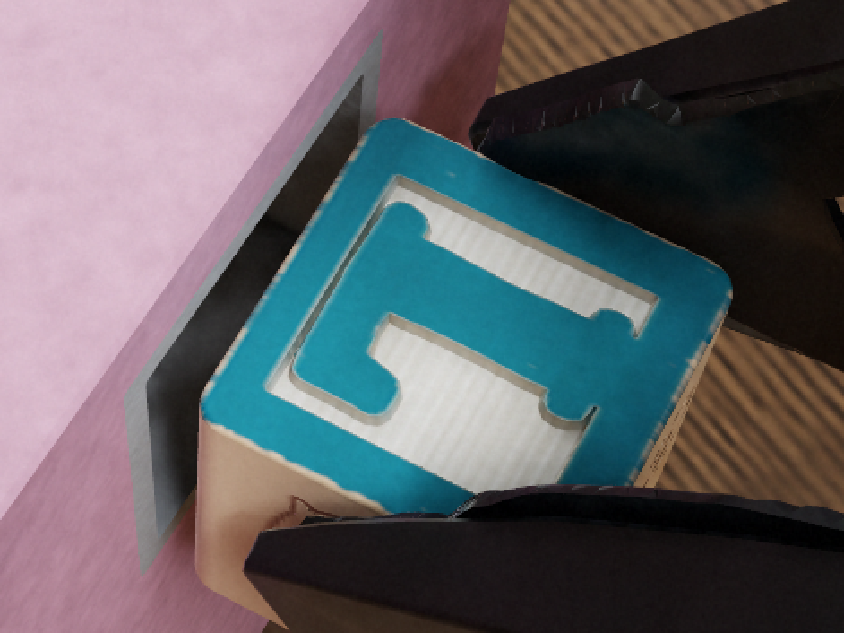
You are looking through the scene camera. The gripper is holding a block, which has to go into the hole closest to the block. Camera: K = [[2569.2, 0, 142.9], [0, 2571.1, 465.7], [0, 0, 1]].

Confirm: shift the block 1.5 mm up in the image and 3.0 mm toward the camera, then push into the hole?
No. That move goes the wrong way. Tilt the block's tail end 3 degrees down in the image, pivoting on its leading end. Twist it 2 degrees counterclockwise, as seen from its tail end. Move the block 1.5 mm up in the image and 3.0 mm away from the camera. Then push it straight in.

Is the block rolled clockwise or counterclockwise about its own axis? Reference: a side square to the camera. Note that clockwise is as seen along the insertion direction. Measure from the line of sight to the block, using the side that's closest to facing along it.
clockwise

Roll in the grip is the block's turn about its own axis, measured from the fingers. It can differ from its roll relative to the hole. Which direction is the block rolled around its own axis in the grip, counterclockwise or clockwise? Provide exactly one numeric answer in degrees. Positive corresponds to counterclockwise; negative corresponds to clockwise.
-2

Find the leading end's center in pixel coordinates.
[277, 349]

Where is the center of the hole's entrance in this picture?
[256, 316]

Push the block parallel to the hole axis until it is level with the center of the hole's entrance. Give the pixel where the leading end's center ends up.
[239, 328]
